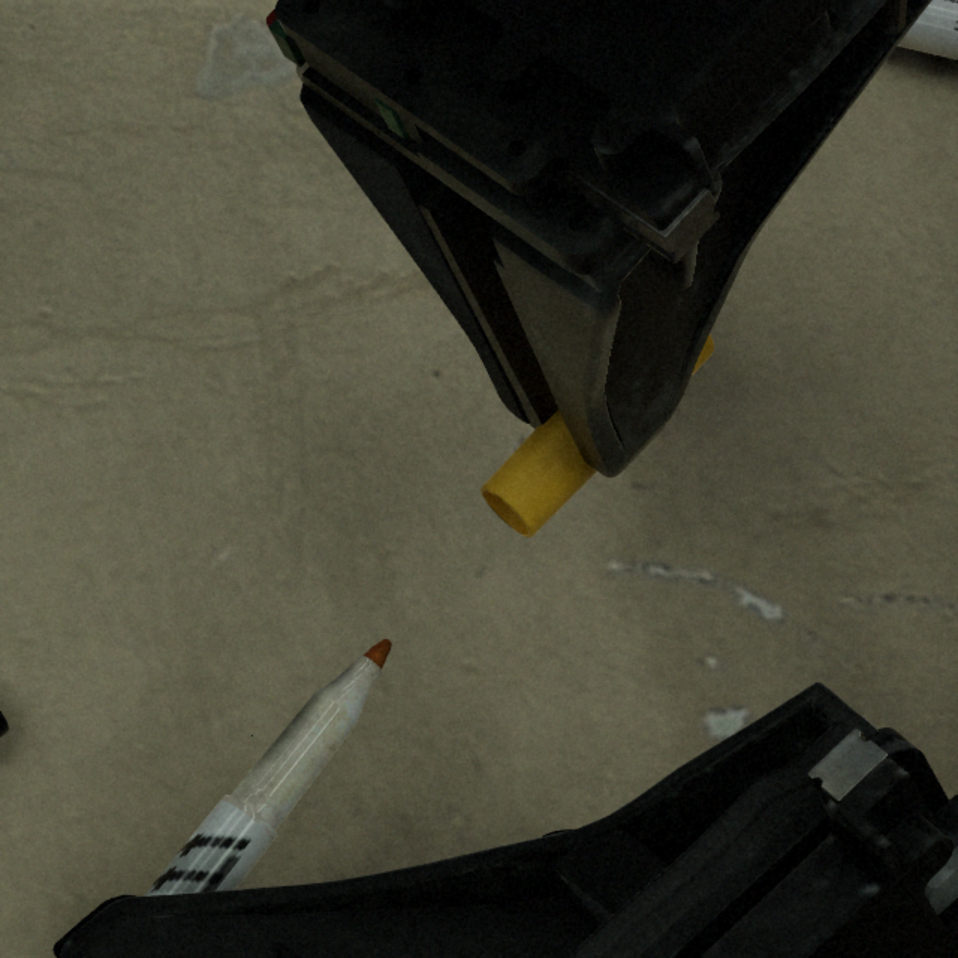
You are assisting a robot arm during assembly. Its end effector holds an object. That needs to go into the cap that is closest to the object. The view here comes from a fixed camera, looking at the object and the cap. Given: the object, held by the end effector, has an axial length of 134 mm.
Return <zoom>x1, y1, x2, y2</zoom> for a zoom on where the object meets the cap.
<zoom>250, 390, 620, 760</zoom>
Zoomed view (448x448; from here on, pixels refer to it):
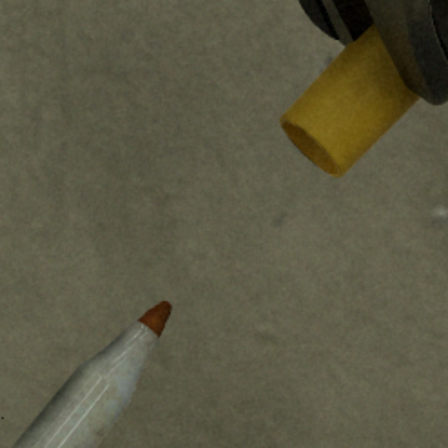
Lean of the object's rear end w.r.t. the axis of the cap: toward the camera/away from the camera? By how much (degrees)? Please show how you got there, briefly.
If it were straight, the object would be seen about 80° from end-on
It's seen about 77° from end-on
Its rear end leans 80 - 77 = 3° toward the camera, so its leading end points away from the camera
Answer: Toward, 3°
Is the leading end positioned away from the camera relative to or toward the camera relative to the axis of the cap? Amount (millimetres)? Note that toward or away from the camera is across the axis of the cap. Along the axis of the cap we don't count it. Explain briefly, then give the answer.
Leading end at (168, 302), cap at (310, 148)
Gap along the axis ≈ 27.1 mm
Pushed straight in, it lands at (316, 148)
Its miss has a component of 4.5 px toward the camera
Scale that way ≈ 1.71 px/mm
Offset = 4.5 / 1.71 = 2.6 mm
Answer: Toward, 2.6 mm
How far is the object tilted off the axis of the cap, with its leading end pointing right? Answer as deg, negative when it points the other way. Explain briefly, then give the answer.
Leading end at (168, 302)
20 mm back along its center line: (70, 427)
If it were straight, that would be at (57, 418)
The difference has a component of 15.2 px right
At about 8.15 px/mm, that's 15.2 / 8.15 = 1.9 mm
Its rear end leans asin(1.9 / 20) = 5° that way, so its leading end points left
Answer: -5
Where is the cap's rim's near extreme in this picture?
(315, 142)
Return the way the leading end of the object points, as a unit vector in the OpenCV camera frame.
[0.60, -0.75, 0.27]
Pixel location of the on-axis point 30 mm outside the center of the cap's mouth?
(147, 318)
